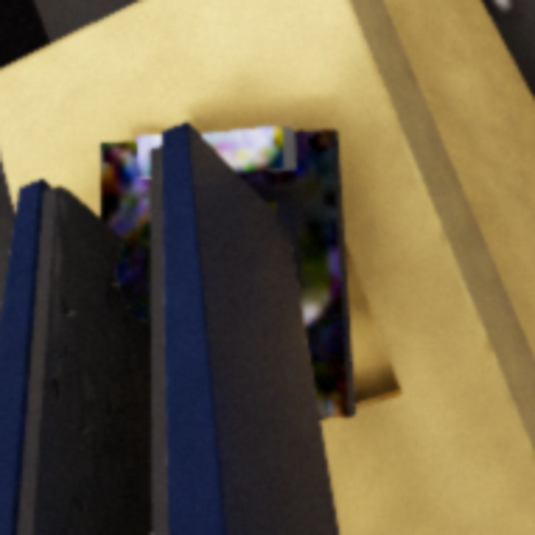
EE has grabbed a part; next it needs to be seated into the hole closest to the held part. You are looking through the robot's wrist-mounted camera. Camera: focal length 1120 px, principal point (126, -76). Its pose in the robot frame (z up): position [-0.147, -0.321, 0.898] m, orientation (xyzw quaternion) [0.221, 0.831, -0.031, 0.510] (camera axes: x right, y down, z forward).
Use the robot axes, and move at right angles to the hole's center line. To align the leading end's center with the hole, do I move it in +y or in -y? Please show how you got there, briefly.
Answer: Move down in the image ≈ 4.2 mm, along [0.06, 0.98, 0.19]
Move away from the camera ≈ 0.6 mm, along [0.79, -0.16, 0.59]
y: 4.2 × 0.98 + 0.6 × -0.16 = 4.0 mm
So: +y

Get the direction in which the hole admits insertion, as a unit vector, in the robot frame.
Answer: [0.61, 0.12, -0.79]

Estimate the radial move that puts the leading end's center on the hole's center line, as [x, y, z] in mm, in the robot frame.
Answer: [0.7, 4.0, 1.2]

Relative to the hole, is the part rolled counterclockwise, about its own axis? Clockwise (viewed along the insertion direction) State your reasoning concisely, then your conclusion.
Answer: Across its leading end, its midline runs from (217, 137) to (227, 406)
Matched to the hole, that would run from (183, 146) to (265, 402)
So it's rolled about 18° clockwise
So: No

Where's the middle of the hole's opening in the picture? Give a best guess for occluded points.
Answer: (234, 296)

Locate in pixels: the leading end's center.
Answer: (222, 268)

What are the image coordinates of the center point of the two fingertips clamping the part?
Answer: (156, 214)

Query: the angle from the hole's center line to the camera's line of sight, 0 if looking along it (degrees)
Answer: 24°

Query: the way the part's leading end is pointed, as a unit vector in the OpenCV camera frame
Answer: [0.48, 0.23, 0.85]

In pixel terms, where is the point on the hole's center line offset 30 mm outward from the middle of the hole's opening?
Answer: (139, 313)

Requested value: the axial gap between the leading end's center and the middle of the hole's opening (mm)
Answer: 4.1 mm

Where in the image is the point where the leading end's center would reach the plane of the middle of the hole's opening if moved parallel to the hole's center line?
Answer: (233, 266)

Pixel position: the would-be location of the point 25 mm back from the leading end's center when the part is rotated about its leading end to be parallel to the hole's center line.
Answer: (141, 277)

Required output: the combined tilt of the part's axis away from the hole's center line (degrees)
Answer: 1°
